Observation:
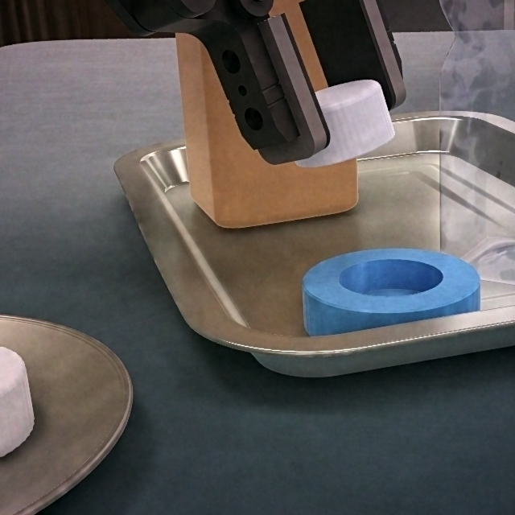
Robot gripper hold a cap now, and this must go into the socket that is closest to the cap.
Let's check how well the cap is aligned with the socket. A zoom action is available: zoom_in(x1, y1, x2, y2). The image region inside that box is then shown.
zoom_in(190, 50, 500, 360)
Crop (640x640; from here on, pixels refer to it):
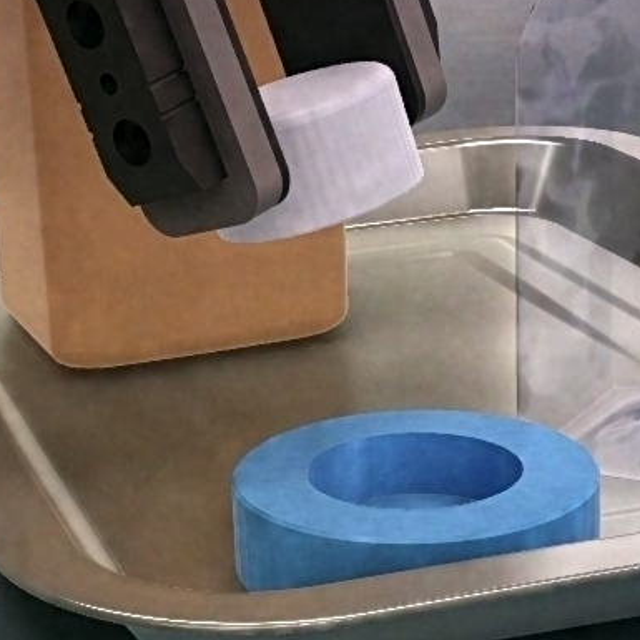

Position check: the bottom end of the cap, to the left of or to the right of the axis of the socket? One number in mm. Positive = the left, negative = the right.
11.8

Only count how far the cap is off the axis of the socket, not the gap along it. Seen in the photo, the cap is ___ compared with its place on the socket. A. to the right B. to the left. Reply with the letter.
B

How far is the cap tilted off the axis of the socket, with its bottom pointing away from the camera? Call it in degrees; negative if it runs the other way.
0

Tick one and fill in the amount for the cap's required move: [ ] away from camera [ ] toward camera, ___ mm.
Toward camera, 4.2 mm

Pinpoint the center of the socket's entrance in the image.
(413, 469)

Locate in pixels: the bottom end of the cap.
(320, 204)

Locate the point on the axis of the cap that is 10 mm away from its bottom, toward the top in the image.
(299, 135)

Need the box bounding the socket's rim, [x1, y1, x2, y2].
[305, 432, 522, 509]

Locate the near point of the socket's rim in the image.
(417, 509)

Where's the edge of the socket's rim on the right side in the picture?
(523, 466)

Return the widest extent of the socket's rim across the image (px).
217

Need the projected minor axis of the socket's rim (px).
77

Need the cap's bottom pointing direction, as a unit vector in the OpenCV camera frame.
[0.30, 0.91, 0.29]

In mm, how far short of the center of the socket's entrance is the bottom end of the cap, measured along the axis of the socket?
37.7 mm

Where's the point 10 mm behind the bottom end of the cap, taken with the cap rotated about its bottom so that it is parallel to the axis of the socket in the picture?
(317, 132)

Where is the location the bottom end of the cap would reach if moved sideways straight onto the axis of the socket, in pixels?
(407, 208)

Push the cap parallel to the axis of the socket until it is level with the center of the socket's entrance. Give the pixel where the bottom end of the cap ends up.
(330, 461)
